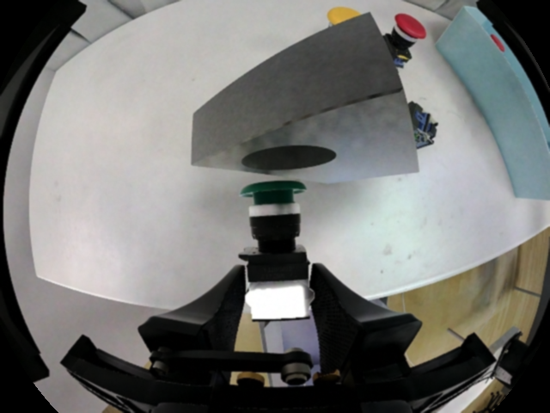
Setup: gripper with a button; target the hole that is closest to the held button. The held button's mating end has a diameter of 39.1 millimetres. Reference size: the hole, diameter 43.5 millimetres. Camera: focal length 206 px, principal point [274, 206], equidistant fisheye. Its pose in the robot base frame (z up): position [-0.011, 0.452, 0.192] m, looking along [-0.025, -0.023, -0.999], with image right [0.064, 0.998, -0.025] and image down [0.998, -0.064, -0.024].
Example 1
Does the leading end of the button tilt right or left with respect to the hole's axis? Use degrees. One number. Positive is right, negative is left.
0.3
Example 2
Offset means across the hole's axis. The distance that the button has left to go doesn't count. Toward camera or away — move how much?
25.3 mm toward the camera.
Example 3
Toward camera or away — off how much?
25.3 mm away from the camera.
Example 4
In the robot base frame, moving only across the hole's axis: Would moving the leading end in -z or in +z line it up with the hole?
+z
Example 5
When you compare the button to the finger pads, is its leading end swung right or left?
left
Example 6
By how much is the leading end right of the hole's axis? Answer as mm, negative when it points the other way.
-8.8
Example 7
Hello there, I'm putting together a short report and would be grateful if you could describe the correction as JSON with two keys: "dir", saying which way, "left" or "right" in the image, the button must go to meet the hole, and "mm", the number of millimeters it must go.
{"dir": "right", "mm": 8.8}
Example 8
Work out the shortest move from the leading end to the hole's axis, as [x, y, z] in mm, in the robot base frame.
[0.0, 8.5, 25.4]
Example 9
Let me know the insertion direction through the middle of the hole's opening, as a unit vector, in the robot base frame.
[-1.00, 0.00, 0.00]
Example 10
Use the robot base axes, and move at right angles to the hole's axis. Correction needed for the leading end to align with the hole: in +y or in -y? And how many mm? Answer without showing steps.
8.5 mm +y
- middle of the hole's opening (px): [288, 160]
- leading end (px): [273, 183]
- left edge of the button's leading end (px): [243, 185]
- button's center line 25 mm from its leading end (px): [275, 227]
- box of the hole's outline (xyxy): [241, 145, 336, 170]
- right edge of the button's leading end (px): [303, 181]
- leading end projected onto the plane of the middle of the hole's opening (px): [272, 171]
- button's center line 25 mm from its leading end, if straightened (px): [276, 227]
